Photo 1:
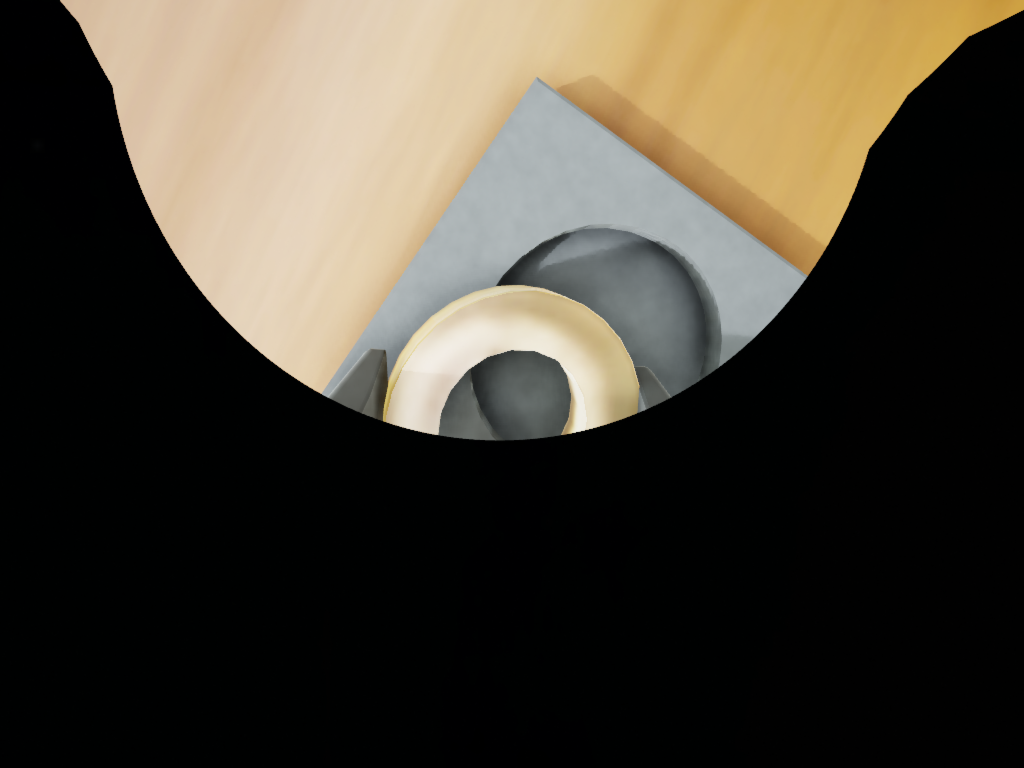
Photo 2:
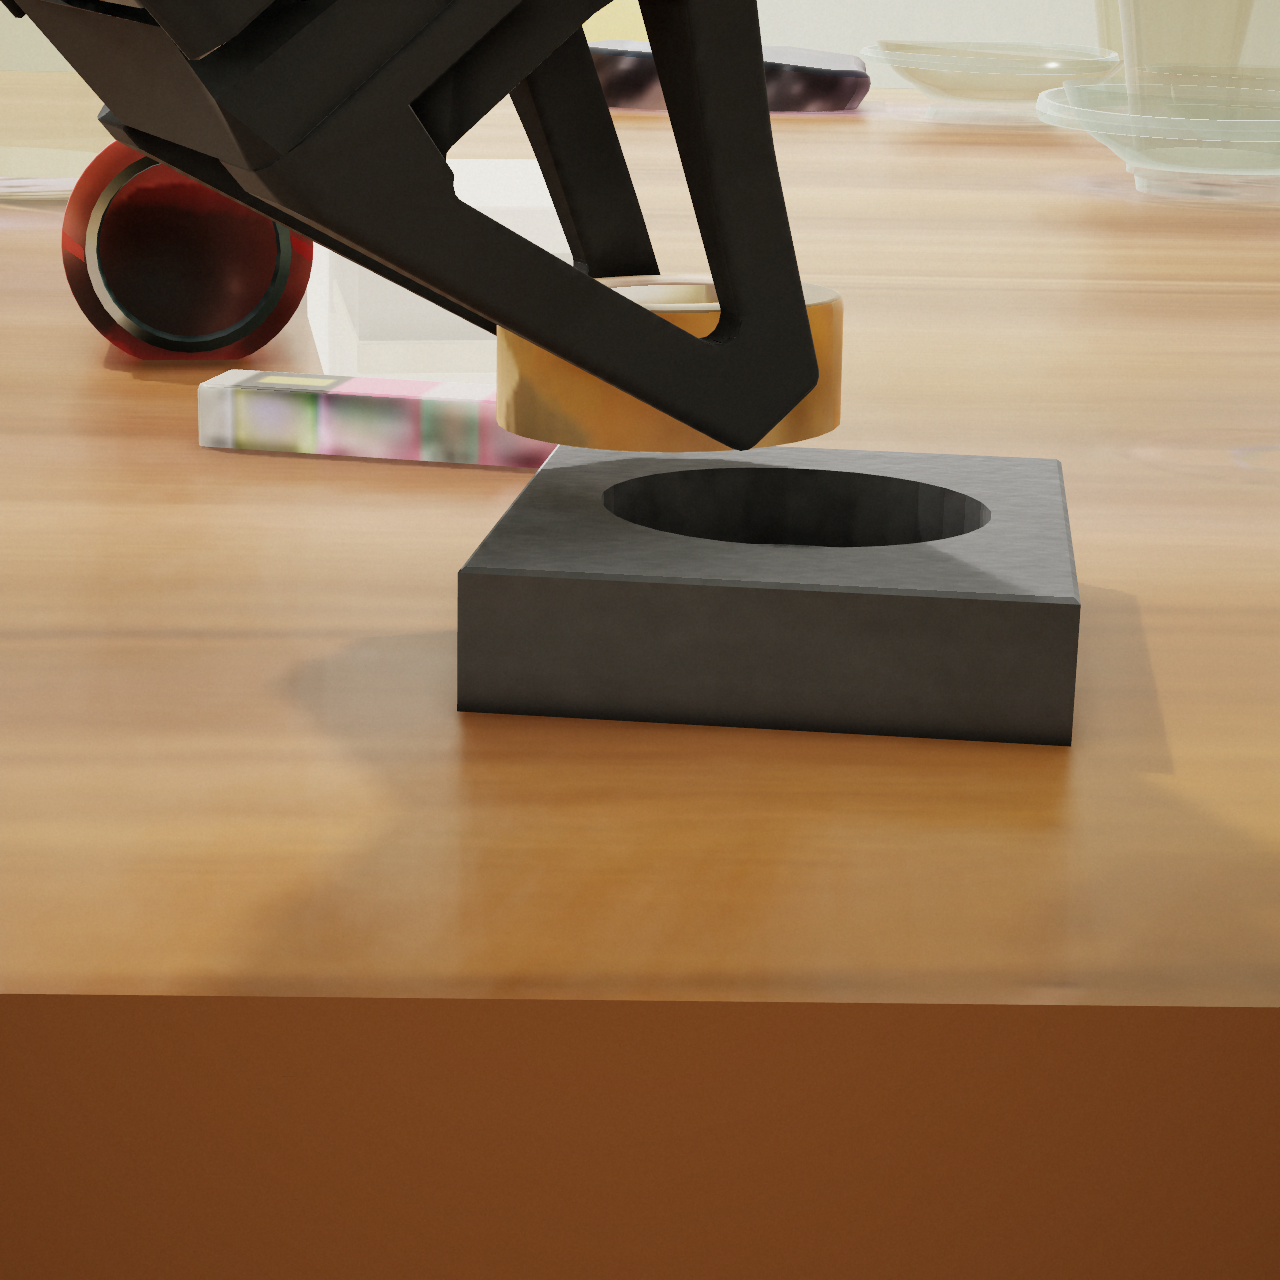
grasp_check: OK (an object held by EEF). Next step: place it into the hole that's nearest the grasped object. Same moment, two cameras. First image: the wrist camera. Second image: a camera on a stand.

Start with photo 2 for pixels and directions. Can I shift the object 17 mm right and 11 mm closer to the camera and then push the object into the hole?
Yes. It's already straight, so go ahead.
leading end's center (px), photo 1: (501, 407)
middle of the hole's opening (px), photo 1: (595, 353)
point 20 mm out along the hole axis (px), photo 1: (611, 362)
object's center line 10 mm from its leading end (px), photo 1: (502, 417)
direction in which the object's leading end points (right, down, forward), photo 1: [-0.03, -0.15, 0.99]
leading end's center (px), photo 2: (667, 420)
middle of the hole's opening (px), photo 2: (794, 504)
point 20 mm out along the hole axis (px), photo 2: (800, 354)
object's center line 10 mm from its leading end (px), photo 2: (667, 347)
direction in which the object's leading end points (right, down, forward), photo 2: [0.01, 0.96, 0.28]
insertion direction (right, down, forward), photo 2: [-0.02, 0.96, 0.27]
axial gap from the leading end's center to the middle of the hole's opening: 9 mm
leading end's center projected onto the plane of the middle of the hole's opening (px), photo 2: (666, 482)
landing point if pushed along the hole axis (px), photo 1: (500, 400)
